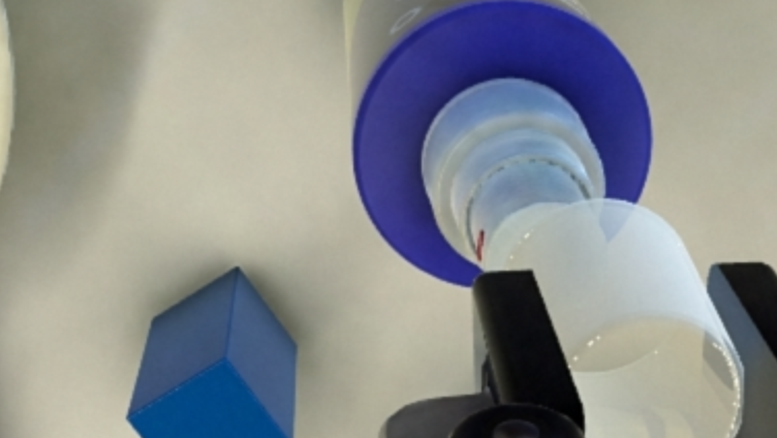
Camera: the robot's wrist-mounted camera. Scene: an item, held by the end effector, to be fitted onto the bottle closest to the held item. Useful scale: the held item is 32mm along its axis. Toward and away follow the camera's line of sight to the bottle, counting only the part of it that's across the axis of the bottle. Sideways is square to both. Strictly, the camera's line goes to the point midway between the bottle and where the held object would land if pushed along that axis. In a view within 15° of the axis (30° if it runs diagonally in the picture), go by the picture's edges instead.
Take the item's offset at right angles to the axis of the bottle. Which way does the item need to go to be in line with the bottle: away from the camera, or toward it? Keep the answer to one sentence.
It needs to go away from the camera.

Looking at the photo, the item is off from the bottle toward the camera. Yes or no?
Yes

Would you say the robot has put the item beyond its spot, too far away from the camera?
No

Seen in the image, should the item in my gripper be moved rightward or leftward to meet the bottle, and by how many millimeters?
Leftward, 4.5 mm

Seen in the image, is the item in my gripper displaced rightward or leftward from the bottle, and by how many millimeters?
Rightward, 4.5 mm

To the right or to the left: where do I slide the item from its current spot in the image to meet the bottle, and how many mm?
To the left, 4.5 mm
